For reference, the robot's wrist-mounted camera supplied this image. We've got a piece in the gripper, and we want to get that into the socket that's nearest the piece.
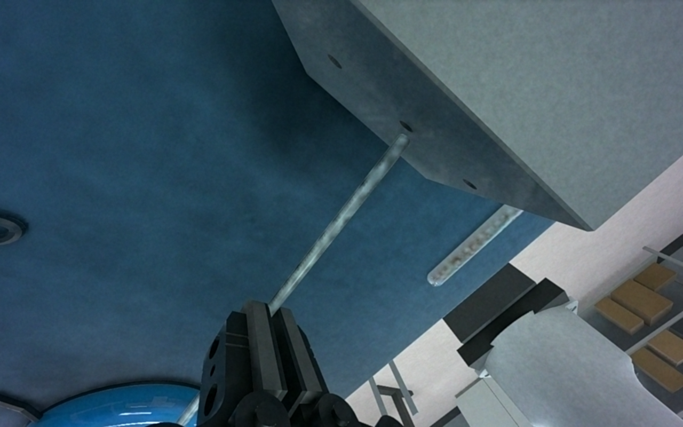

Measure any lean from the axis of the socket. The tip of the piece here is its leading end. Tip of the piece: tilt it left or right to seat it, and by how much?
Right by 2°

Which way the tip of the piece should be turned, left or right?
It should be turned to the right.

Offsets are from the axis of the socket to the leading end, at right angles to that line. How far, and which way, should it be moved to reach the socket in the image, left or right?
2.0 mm left

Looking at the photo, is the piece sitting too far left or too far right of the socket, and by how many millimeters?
Too far right, 2.0 mm

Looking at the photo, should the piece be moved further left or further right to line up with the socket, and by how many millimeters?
Further left, 2.0 mm

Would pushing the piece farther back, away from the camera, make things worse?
No

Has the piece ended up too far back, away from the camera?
No

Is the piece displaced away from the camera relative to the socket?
No
